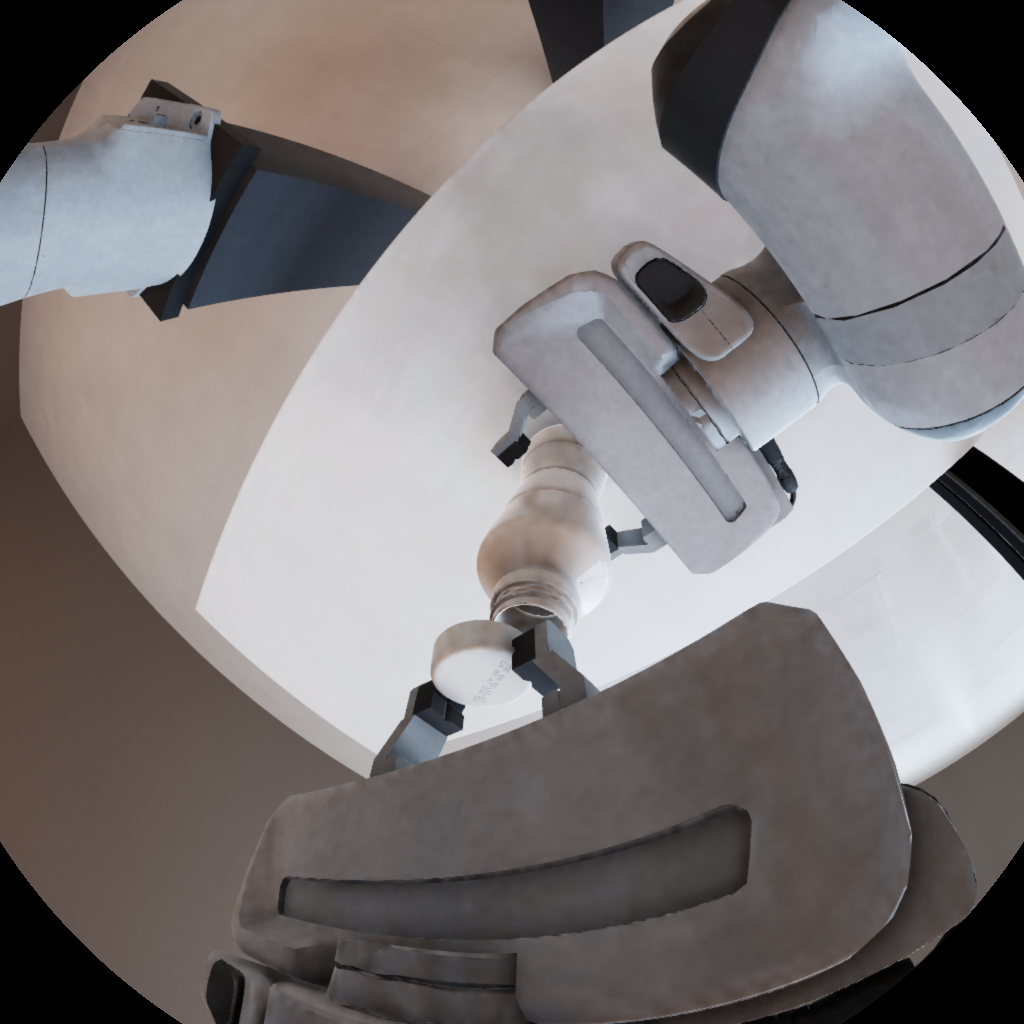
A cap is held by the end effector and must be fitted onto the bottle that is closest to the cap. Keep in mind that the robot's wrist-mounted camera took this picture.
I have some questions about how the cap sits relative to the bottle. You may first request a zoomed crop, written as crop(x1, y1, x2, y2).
crop(360, 460, 630, 730)
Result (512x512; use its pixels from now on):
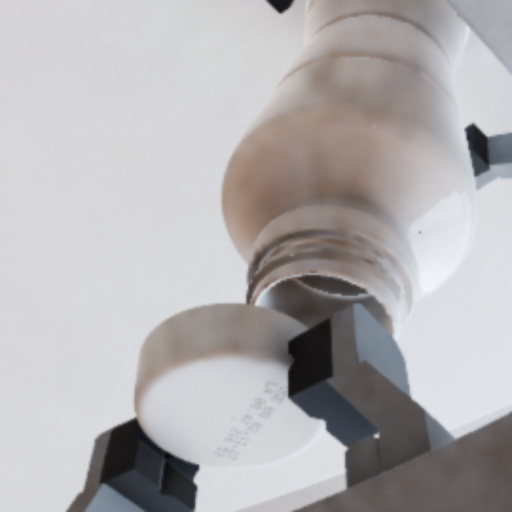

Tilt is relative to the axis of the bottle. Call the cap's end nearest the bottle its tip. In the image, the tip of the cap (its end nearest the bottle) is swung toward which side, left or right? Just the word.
left

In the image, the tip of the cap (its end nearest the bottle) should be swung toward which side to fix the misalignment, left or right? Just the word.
right

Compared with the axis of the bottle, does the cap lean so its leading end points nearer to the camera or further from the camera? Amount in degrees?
4° further

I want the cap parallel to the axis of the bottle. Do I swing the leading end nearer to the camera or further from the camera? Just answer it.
Nearer
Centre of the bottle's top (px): (322, 326)
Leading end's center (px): (233, 369)
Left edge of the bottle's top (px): (248, 306)
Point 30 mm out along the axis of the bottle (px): (297, 435)
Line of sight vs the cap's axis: 48°
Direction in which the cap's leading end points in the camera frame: [-0.03, -0.48, 0.88]
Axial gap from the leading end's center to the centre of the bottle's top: 1.8 cm
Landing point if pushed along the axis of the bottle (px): (253, 308)
